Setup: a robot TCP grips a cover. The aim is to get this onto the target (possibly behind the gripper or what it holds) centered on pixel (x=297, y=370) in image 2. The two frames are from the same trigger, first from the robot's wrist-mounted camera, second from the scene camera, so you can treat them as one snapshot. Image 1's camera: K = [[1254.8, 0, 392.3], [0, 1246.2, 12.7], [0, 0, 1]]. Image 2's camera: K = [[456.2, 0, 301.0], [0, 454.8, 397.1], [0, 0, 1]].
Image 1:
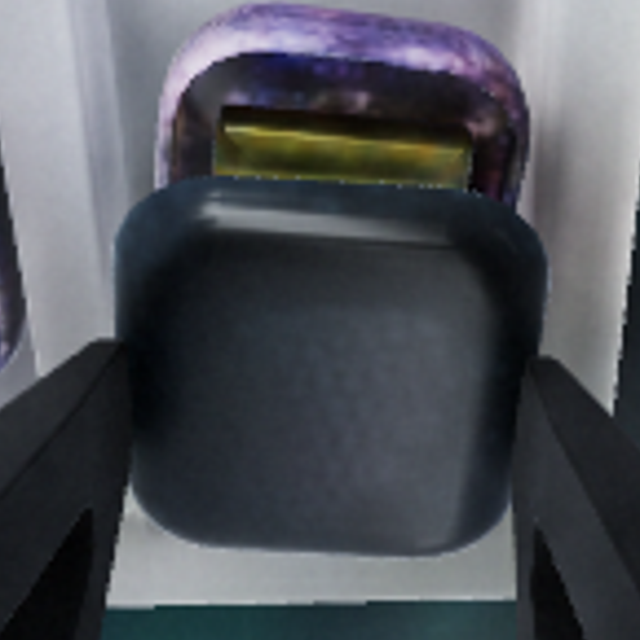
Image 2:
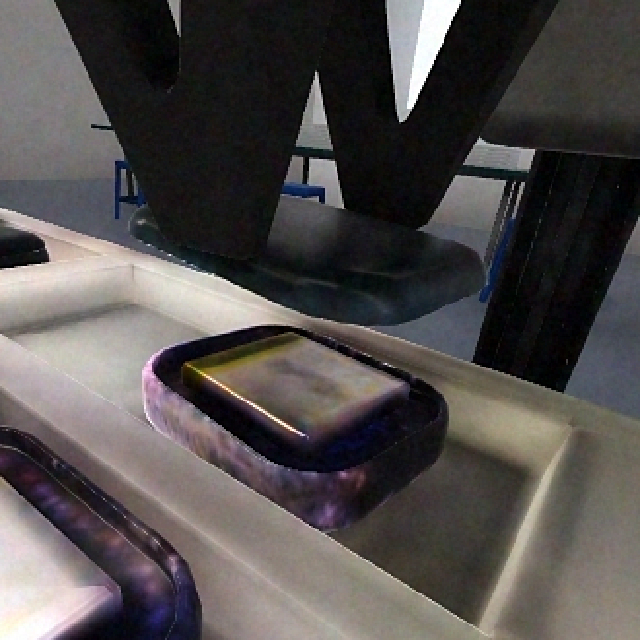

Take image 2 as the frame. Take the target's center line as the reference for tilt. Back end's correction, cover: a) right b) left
b
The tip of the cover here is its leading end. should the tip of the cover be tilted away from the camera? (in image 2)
no
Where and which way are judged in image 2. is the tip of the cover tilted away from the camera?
yes
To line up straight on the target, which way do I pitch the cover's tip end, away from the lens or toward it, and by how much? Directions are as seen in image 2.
Toward the lens, 3°
